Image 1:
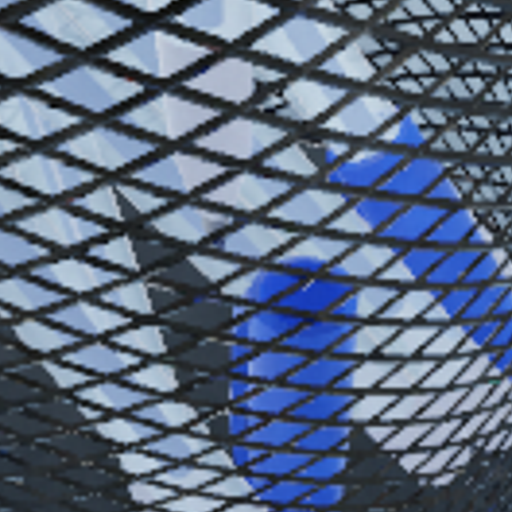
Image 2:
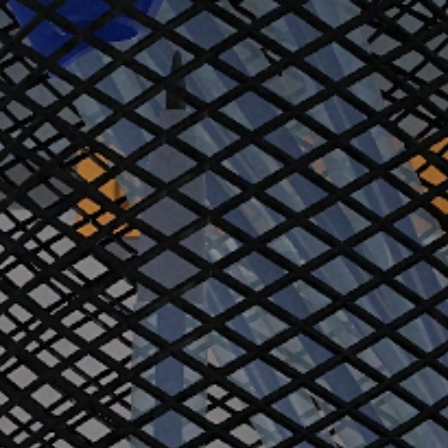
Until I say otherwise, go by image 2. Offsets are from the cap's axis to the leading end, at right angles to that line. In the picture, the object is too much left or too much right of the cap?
Too much right
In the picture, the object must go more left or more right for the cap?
More left
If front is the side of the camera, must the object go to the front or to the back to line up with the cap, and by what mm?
To the front, 1.7 mm.
